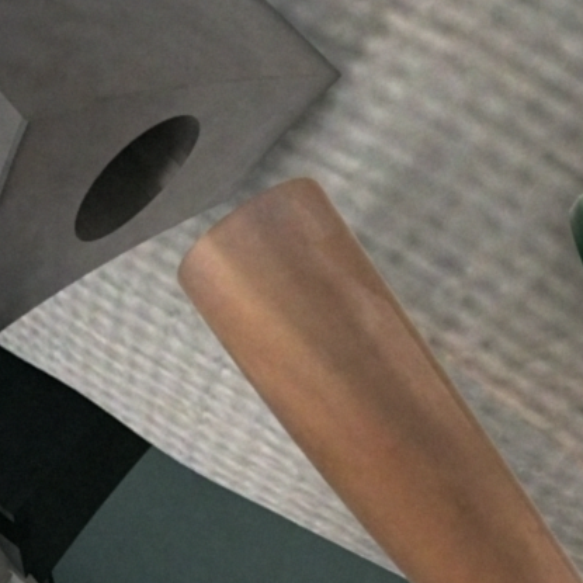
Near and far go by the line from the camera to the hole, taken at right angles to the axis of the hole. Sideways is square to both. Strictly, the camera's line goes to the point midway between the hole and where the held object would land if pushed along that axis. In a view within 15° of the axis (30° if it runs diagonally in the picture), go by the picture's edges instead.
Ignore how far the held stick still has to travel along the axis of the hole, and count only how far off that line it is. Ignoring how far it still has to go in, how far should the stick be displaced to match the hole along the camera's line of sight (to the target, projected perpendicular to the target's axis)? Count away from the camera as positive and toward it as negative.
+4.9 mm

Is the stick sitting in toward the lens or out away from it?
in

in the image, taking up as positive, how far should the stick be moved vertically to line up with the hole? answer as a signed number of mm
-7.8 mm

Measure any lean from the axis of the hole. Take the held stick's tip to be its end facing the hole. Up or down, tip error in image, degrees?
Up 8.8°

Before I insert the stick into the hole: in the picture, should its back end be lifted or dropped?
Lifted

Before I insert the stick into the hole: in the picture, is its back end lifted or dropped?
Dropped
